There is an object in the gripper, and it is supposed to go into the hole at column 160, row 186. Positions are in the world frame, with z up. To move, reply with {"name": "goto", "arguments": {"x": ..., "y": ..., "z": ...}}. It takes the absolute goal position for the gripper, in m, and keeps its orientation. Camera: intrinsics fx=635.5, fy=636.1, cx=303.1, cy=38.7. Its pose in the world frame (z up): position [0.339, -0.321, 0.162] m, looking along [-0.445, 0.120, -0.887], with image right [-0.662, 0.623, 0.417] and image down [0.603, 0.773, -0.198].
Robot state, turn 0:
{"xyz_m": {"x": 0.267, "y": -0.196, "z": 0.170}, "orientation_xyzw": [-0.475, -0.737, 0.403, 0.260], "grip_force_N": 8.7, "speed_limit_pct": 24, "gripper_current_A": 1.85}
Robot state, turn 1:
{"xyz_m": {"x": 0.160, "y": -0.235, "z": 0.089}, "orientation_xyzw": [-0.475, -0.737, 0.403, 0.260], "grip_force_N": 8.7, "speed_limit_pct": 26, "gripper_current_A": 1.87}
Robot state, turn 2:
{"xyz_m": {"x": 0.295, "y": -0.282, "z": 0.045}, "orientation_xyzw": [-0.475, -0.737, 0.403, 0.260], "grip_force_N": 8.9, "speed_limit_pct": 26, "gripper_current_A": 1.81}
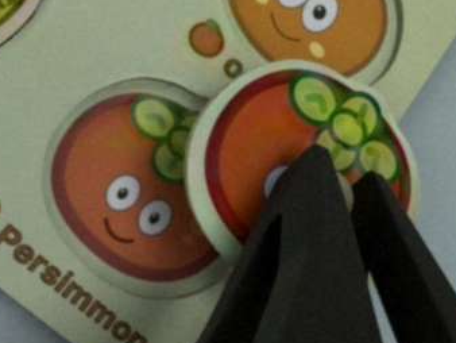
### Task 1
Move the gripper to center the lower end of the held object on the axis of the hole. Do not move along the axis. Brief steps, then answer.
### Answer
Now at {"x": 0.295, "y": -0.282, "z": 0.045}
Move by {"x": 0.019, "y": -0.015, "z": 0.000}
x: 0.295 + 0.019 = 0.314
y: -0.282 - 0.015 = -0.297
z: 0.045 + 0.000 = 0.045
So: {"name": "goto", "arguments": {"x": 0.314, "y": -0.297, "z": 0.045}}
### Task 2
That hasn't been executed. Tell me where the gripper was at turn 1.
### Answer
{"x": 0.160, "y": -0.235, "z": 0.089}
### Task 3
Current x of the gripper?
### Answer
0.295 m
